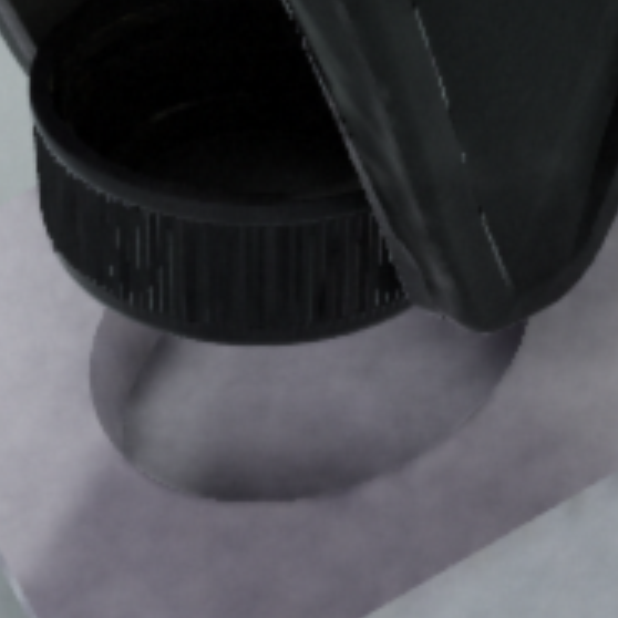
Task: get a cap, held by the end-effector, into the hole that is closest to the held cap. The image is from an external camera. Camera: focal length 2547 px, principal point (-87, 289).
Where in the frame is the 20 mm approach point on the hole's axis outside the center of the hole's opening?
(218, 123)

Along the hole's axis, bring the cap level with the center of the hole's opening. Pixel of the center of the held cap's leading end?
(301, 325)

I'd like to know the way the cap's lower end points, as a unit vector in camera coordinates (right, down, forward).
[0.08, 0.79, 0.60]

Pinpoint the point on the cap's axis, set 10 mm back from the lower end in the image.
(258, 102)

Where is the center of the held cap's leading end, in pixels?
(258, 224)

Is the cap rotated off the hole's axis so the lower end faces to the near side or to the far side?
Near side

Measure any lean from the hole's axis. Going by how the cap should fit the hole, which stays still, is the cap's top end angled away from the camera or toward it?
The top end is angled 4 degrees away from the camera.

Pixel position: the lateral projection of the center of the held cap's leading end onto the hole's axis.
(260, 222)

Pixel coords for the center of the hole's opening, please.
(303, 323)

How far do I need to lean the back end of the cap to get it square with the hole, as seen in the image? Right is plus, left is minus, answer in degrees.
-18°

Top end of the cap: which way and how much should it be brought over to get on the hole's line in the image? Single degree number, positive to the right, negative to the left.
-18°

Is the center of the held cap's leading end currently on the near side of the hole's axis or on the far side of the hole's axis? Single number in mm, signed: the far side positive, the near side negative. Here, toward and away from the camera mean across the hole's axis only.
-0.1
